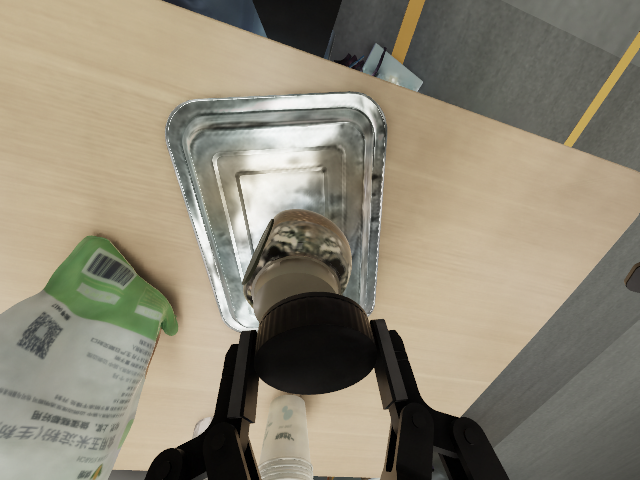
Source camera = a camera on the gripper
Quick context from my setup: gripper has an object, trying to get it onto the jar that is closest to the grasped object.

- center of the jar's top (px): (296, 308)
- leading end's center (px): (314, 331)
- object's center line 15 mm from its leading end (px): (315, 355)
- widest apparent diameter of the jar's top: 86 px
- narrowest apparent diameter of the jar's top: 66 px
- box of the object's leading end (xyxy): [258, 291, 368, 362]
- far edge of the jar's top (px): (297, 338)
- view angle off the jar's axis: 42.4°
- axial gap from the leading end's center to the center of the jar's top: 19.3 mm
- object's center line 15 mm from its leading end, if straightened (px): (315, 354)
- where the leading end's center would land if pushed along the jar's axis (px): (313, 307)
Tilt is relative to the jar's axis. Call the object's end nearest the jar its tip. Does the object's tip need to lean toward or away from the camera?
It needs to lean away from the camera.
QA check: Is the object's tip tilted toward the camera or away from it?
The tip is tilted 6.1° toward the camera.
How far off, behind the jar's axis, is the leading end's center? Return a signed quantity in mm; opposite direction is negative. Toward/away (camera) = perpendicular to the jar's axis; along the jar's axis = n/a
+0.2
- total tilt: 6.1°
